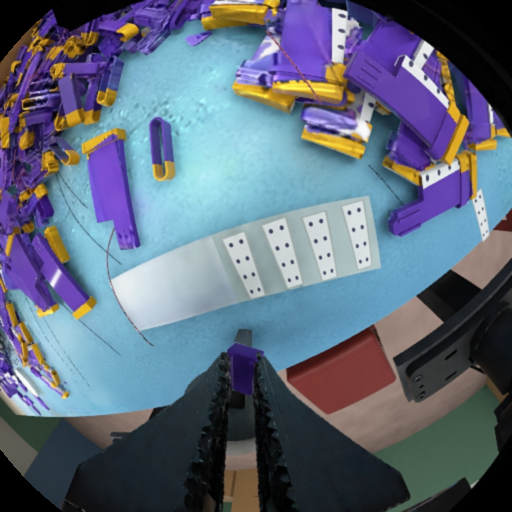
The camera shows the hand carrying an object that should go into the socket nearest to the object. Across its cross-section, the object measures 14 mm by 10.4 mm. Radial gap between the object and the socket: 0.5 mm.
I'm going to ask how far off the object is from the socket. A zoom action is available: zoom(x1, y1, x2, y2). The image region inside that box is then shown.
zoom(180, 310, 300, 430)
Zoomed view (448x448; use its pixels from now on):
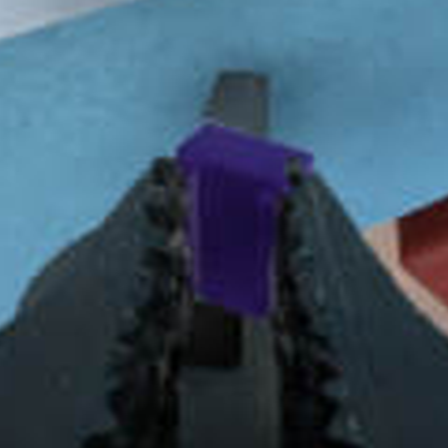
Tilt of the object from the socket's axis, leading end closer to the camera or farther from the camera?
Closer
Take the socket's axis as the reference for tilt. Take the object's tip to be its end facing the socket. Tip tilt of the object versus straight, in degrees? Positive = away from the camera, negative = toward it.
-5°
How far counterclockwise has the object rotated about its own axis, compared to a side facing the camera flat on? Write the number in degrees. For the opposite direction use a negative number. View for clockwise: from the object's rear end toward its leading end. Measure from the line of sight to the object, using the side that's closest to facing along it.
-27
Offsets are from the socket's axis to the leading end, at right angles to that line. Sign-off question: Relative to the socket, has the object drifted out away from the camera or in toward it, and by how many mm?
In toward the camera, 2.6 mm
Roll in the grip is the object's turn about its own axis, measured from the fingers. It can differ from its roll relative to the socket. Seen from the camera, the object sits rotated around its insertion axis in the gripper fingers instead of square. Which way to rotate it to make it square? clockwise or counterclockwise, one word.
counterclockwise
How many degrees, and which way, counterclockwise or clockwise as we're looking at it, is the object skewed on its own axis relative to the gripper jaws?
27 degrees clockwise
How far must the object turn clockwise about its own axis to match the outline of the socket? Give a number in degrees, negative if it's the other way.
-21
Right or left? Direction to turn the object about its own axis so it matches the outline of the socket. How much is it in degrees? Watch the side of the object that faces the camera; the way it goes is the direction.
21° right
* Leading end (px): (242, 294)
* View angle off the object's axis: 42°
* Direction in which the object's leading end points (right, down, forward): [-0.04, 0.97, 0.23]
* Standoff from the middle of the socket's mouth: 12.7 mm
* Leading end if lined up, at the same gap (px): (189, 279)
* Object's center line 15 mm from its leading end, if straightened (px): (243, 218)
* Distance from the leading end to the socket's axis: 7.1 mm
